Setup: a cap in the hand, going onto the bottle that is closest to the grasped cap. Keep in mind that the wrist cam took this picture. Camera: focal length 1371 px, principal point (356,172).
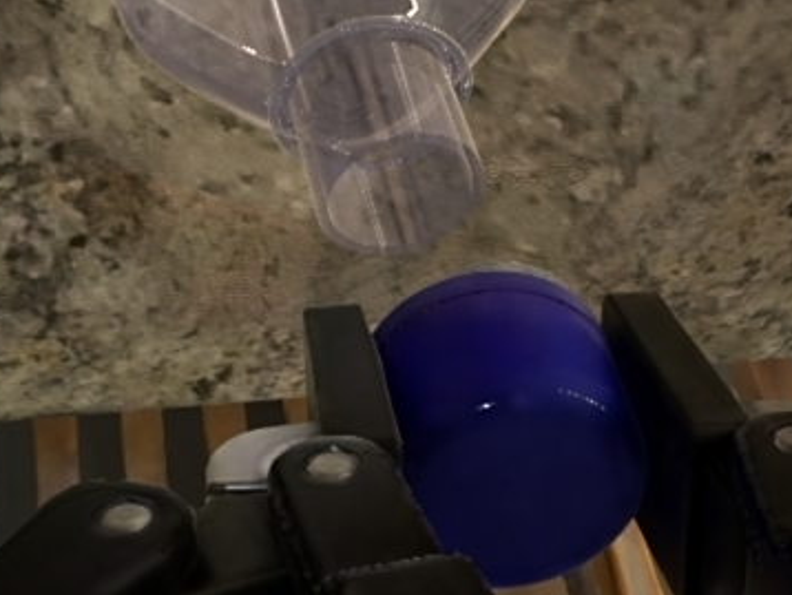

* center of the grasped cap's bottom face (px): (481,374)
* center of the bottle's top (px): (401,196)
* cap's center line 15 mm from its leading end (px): (505,457)
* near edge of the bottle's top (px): (381,138)
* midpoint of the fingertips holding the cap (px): (476,368)
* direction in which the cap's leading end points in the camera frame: [-0.10, -0.50, 0.86]
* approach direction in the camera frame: [-0.20, -0.70, 0.68]
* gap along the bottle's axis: 38 mm
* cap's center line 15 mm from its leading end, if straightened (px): (516,479)
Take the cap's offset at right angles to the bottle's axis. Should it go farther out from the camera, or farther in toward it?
Farther out from the camera, 7 mm.
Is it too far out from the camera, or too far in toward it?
Too far in toward the camera, 7 mm.
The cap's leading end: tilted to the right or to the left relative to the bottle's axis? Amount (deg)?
1.7 deg right
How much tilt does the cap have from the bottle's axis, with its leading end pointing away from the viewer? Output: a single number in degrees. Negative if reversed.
16.4
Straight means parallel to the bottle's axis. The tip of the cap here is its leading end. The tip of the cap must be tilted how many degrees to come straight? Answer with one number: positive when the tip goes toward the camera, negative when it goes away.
+16.4°
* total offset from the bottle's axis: 7 mm
